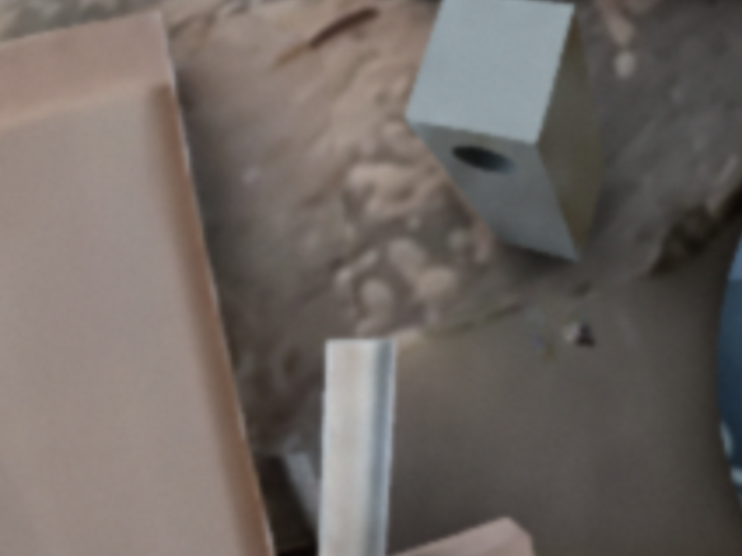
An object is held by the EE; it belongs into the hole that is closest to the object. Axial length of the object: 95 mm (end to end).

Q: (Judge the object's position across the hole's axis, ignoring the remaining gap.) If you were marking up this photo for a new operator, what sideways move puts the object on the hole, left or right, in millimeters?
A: Right, 10.6 mm
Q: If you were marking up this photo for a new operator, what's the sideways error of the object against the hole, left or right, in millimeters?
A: Left, 10.6 mm
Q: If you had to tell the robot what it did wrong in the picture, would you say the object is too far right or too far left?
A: I'd say it's too far left.
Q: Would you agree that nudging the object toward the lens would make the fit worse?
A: Yes
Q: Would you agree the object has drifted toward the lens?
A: Yes
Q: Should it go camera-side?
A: No.
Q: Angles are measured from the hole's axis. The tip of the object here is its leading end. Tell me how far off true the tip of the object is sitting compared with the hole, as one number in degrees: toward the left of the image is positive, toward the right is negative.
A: 15°
